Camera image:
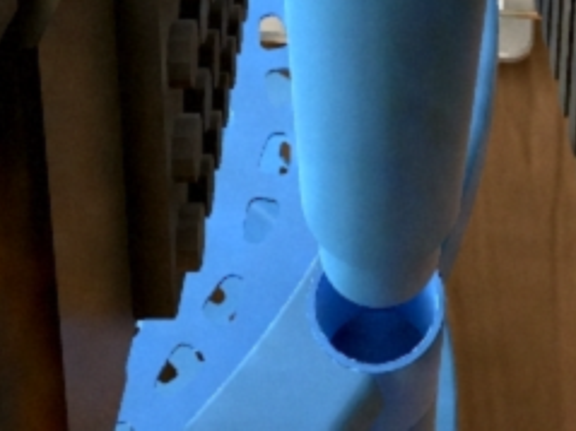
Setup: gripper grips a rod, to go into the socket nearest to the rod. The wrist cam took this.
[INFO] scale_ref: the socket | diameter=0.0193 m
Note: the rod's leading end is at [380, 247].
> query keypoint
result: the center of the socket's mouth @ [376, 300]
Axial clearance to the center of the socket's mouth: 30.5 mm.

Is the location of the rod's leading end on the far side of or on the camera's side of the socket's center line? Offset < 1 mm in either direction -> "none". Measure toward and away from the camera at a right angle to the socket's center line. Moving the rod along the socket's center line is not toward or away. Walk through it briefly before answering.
Bottom at [380, 247], socket at [376, 300]
Gap along the axis ≈ 30.5 mm
Pushed straight in, it lands at [381, 336]
Its miss has a component of 36.0 px towards the camera
Scale that way ≈ 6.3 px/mm
Offset = 36.0 / 6.3 = 5.7 mm
So: camera's side
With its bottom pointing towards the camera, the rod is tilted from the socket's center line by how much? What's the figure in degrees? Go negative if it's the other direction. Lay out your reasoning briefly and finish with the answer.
If it were straight, the rod would be seen about 26° from end-on
It's seen about 22° from end-on
Its top leans 26 - 22 = 4° towards the camera, so its bottom points away from the camera
So: -4
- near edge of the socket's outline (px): [377, 363]
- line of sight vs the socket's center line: 24°
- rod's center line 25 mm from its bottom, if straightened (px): [379, 158]
